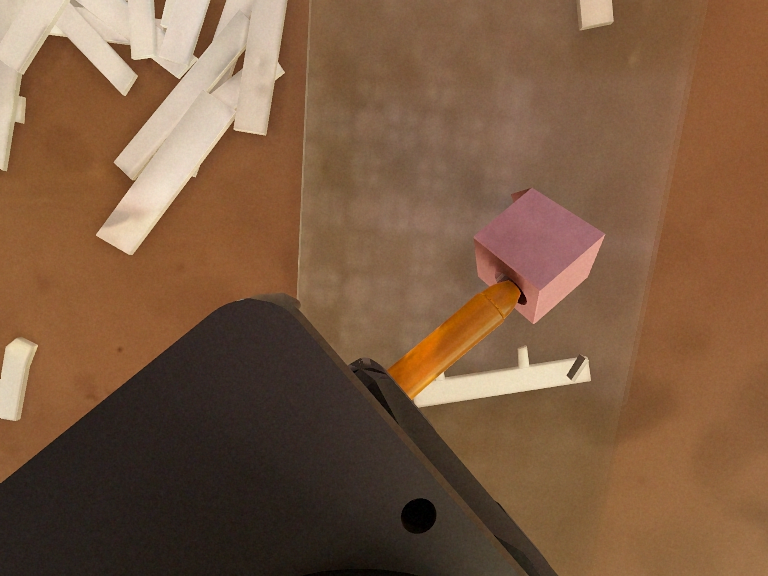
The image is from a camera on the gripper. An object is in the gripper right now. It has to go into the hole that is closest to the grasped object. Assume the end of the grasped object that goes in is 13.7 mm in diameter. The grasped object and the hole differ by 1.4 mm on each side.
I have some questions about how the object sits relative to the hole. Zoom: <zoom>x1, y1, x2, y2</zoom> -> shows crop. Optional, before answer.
<zoom>370, 230, 550, 410</zoom>
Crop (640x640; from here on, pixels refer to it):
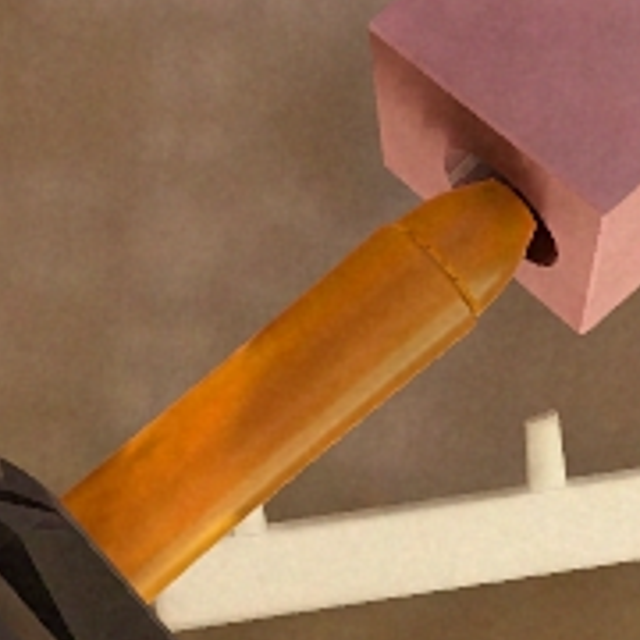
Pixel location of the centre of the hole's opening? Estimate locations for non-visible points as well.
(498, 208)
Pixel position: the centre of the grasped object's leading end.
(513, 202)
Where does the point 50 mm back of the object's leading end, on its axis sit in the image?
(142, 517)
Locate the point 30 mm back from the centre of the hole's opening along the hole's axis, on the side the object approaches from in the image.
(292, 385)
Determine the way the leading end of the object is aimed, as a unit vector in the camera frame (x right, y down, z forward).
[0.76, -0.64, 0.01]
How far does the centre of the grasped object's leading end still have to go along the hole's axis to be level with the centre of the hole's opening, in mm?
1.4 mm
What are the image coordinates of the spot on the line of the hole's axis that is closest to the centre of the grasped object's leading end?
(489, 216)
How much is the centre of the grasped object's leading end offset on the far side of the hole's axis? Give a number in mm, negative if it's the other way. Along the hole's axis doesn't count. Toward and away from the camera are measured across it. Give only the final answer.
-8.3
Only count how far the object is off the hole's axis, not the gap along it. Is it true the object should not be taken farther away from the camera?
No
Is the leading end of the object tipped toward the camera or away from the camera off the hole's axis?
toward
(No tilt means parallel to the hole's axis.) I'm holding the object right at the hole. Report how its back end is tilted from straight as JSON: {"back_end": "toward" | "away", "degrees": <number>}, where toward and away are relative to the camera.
{"back_end": "away", "degrees": 5}
